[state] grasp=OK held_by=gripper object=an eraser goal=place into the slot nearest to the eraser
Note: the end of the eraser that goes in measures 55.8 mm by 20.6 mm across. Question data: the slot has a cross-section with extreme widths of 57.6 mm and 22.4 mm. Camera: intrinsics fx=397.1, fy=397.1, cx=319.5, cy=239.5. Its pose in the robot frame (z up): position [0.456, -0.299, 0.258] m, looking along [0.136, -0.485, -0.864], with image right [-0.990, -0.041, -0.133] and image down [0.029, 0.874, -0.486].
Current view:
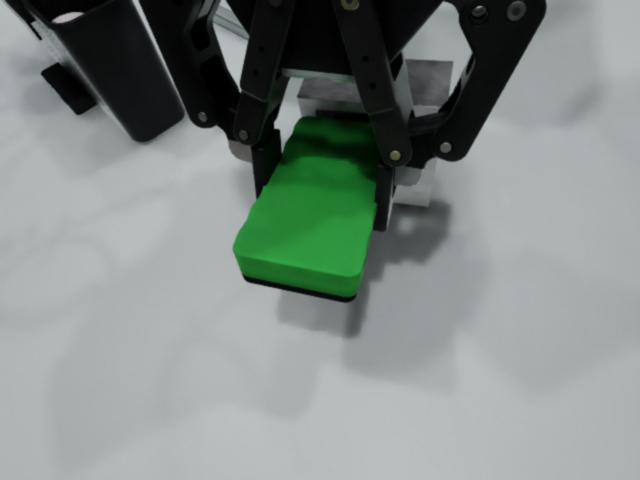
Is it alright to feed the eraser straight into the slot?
Not yet. Swing the eraser's back end 3° right and 11° away from the camera, pivoting on its leading end. Roll it 2° counterclockwise, as seen from its back end. Move the eraser 12.8 mm right and 0.8 mm away from the camera. Then slide it straight in.
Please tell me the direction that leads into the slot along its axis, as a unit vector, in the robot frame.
[-0.20, -0.98, 0.00]
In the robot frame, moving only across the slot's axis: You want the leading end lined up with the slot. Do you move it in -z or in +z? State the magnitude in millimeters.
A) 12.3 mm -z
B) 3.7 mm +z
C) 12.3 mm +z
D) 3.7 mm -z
D
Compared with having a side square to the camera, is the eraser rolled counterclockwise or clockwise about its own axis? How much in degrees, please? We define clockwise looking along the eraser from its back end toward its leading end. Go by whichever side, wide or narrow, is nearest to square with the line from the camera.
17° counterclockwise
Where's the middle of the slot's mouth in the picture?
[371, 130]
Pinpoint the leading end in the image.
[347, 134]
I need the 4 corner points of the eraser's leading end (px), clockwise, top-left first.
[304, 114], [392, 124], [389, 154], [307, 143]
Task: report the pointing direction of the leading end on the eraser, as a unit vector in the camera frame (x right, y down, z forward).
[0.27, -0.75, 0.60]
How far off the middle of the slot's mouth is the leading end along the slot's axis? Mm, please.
8.5 mm
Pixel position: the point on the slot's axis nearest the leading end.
[368, 141]
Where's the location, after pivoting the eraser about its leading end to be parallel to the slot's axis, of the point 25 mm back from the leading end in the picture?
[337, 168]
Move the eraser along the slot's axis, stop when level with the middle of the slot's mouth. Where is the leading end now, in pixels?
[350, 123]
